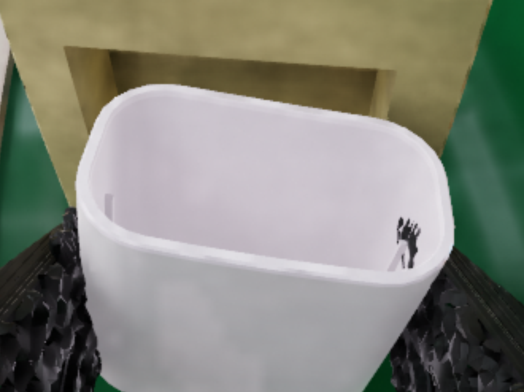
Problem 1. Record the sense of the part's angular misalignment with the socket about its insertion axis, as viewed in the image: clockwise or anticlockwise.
clockwise

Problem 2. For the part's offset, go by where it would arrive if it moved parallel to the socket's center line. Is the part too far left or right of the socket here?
right

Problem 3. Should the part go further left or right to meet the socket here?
left

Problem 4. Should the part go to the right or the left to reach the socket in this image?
The left

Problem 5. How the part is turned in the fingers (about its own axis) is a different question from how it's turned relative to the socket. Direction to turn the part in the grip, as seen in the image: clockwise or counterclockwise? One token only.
counterclockwise

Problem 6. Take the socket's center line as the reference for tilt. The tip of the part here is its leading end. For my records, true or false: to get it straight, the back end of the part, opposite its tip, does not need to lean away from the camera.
False

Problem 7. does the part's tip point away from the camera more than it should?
yes

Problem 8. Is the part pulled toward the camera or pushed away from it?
pushed

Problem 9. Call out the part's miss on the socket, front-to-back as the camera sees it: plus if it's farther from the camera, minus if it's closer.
+1 mm
